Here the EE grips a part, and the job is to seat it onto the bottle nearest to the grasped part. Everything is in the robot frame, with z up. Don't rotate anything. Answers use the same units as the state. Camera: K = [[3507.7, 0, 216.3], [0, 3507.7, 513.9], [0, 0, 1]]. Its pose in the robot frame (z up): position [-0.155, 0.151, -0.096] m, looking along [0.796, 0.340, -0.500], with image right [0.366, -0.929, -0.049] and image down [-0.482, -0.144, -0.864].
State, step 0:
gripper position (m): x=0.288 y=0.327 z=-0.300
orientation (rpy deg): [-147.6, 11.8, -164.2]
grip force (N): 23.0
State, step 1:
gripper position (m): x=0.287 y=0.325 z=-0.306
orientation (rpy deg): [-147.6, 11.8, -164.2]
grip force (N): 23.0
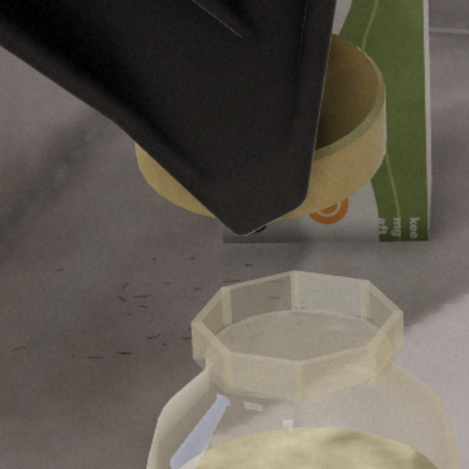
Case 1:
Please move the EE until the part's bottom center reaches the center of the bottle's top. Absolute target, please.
x=0.282 y=0.318 z=-0.331

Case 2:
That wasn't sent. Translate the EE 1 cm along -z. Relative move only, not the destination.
x=0.000 y=0.000 z=-0.010

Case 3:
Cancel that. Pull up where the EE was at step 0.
x=0.288 y=0.327 z=-0.300

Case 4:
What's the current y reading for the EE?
0.325 m
